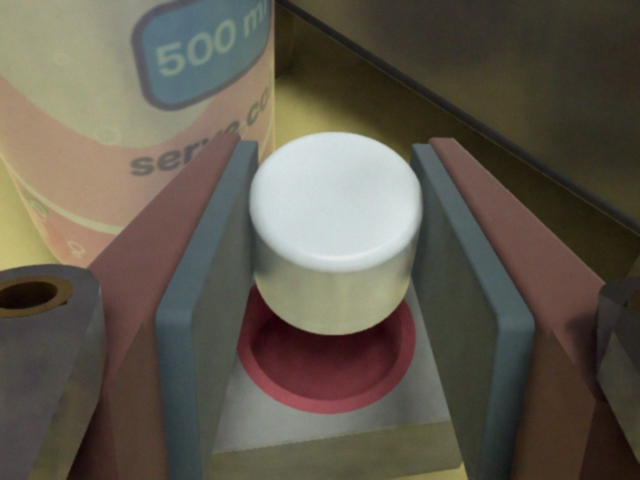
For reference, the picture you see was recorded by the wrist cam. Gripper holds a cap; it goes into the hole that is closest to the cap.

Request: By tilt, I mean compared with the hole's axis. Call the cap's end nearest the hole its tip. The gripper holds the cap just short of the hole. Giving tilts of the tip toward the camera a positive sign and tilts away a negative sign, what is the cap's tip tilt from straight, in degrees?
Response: -4°

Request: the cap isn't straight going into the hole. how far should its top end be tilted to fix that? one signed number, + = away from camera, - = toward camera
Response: +4°

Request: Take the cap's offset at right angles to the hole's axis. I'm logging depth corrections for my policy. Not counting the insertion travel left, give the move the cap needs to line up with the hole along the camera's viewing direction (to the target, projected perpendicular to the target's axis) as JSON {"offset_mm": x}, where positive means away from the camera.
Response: {"offset_mm": 2}

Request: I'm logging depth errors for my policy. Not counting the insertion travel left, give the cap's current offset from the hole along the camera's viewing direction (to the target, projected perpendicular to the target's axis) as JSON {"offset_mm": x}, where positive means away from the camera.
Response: {"offset_mm": -2}
